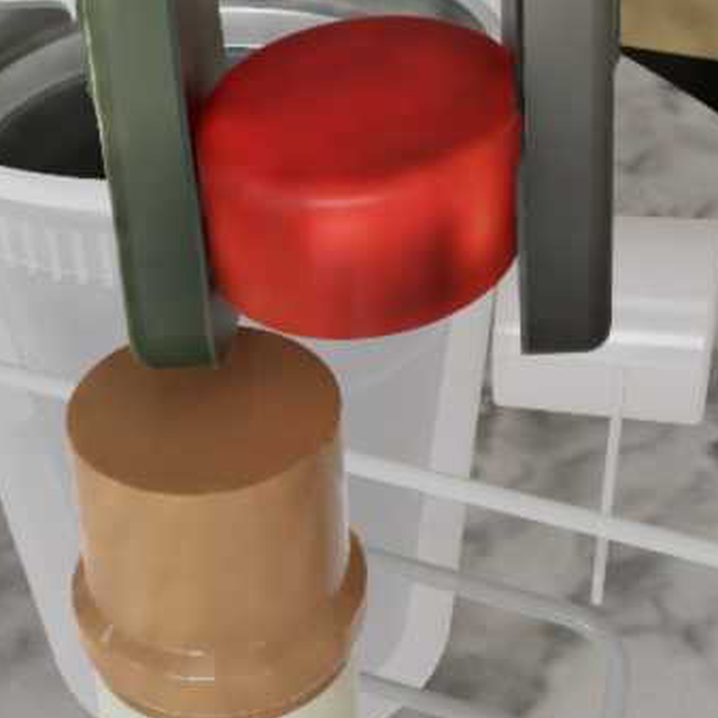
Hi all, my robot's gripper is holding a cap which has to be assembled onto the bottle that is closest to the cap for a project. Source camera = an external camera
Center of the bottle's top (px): [202, 404]
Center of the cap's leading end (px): [366, 241]
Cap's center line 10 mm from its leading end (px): [354, 123]
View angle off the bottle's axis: 53 degrees
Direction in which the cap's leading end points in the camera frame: [0.12, 0.66, 0.74]
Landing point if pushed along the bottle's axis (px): [368, 365]
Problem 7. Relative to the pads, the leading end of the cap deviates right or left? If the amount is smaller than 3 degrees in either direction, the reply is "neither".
neither
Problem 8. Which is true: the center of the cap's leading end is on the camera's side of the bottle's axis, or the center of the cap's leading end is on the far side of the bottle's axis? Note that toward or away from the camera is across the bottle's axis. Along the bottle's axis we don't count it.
Far side
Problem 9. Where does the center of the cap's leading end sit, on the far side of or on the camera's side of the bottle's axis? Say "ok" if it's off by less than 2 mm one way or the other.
Far side
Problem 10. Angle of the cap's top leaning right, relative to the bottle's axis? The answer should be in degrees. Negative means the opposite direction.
-4
